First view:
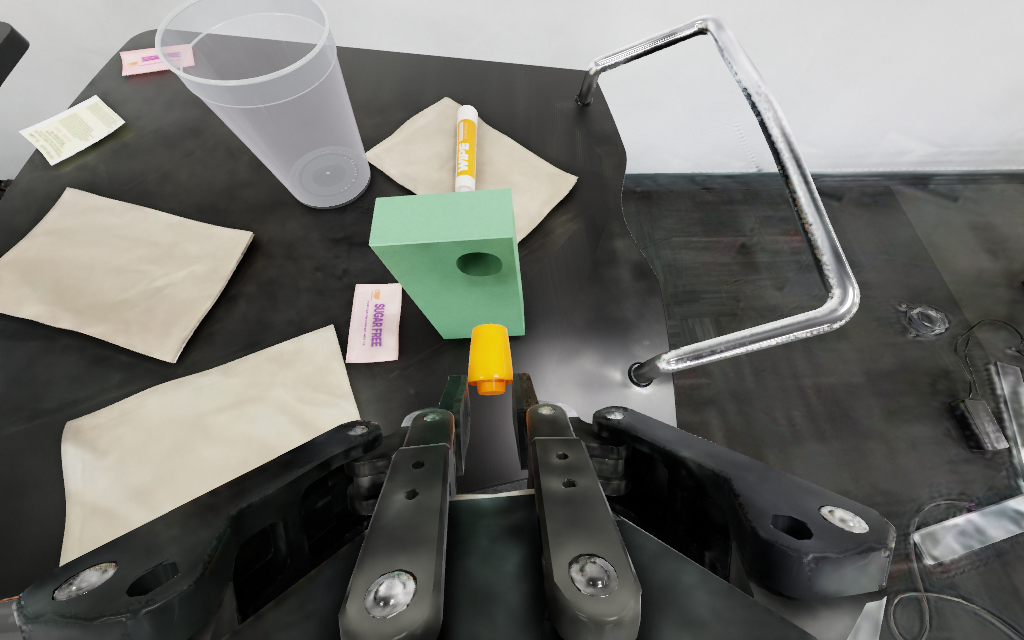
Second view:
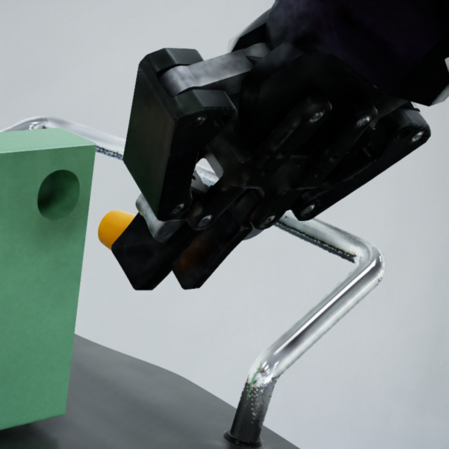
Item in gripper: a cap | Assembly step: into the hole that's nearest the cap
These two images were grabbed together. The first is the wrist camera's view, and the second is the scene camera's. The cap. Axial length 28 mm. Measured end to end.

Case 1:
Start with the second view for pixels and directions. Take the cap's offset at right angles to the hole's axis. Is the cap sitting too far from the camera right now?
Yes
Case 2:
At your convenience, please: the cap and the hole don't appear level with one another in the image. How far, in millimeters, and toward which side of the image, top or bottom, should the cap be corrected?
Toward the top, 2.4 mm
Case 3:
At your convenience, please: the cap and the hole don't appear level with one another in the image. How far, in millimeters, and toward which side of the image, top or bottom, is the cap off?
Toward the bottom, 2.4 mm
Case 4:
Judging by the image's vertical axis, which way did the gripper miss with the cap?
Down
